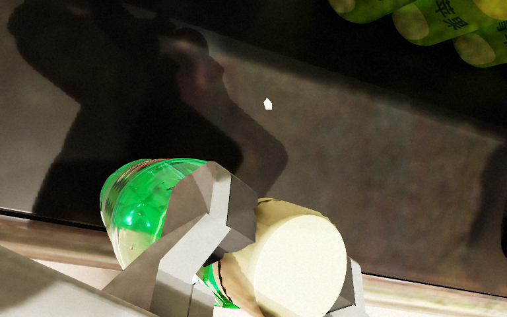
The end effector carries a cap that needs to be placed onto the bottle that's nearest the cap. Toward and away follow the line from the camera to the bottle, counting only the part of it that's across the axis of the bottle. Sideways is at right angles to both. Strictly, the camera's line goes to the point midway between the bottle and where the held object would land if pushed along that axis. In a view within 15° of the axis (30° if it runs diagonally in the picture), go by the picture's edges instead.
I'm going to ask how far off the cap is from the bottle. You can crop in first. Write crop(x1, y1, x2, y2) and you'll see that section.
crop(130, 97, 350, 317)
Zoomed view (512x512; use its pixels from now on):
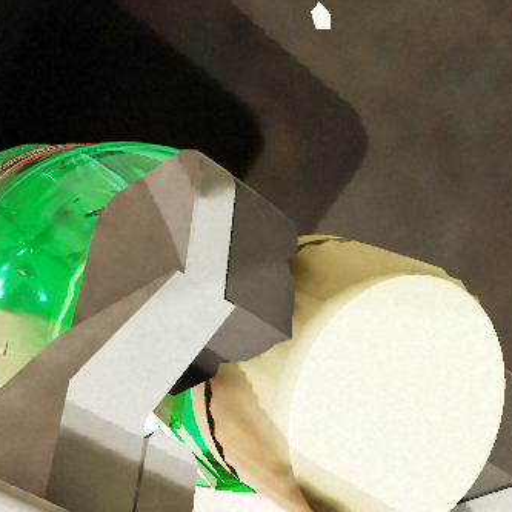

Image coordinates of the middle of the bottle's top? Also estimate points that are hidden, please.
(269,395)

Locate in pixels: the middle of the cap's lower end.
(306,363)

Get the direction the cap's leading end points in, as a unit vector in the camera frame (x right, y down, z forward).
[-0.53, -0.08, 0.85]

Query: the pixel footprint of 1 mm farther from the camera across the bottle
7.6

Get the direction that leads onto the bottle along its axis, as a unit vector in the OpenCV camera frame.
[-0.34, 0.01, 0.94]

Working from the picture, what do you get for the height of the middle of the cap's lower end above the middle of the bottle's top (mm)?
6.1

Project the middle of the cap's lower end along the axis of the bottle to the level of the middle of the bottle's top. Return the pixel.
(289,354)

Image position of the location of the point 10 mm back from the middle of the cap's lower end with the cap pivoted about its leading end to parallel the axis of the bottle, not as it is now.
(339,379)

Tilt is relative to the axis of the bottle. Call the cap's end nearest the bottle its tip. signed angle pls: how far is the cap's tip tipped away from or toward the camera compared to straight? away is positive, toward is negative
-13°

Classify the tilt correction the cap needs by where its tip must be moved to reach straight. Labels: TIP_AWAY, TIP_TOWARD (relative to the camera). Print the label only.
TIP_AWAY

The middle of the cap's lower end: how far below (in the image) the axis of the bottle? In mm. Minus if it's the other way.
-5.5
